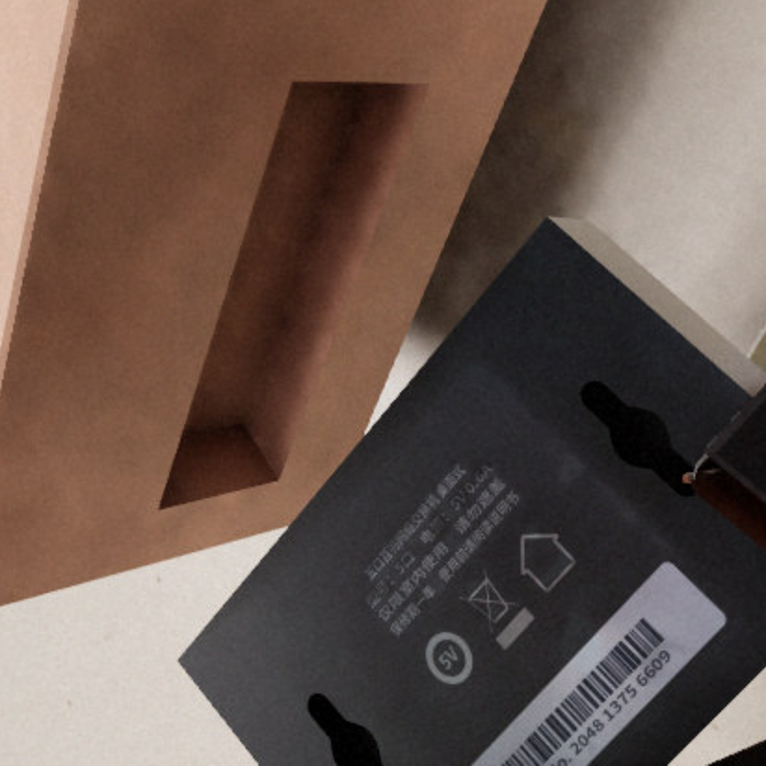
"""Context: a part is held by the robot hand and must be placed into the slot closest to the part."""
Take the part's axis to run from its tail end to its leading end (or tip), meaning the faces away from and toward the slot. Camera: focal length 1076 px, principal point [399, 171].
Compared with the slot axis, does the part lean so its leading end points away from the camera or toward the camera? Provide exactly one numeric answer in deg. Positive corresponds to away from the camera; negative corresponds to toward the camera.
-19

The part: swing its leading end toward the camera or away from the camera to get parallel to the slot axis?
away

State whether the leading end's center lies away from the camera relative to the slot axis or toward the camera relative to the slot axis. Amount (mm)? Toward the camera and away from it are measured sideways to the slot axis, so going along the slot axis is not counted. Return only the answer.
away, 2.1 mm

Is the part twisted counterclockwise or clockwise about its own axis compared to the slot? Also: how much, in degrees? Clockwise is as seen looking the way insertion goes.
clockwise, 22°

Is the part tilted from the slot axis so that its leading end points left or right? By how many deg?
left, 8°

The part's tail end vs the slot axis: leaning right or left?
right

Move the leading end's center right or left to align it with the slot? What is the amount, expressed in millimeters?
left, 1.3 mm

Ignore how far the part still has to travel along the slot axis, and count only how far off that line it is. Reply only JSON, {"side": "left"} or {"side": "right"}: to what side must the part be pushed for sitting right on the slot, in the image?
{"side": "left"}
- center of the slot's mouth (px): [284, 311]
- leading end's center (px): [386, 437]
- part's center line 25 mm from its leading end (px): [514, 572]
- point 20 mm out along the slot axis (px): [347, 400]
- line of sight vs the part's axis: 79°
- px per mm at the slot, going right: 6.5
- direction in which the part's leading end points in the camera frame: [-0.69, -0.64, 0.34]
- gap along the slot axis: 27.5 mm
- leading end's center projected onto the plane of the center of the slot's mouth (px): [296, 313]
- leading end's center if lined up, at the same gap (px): [374, 437]
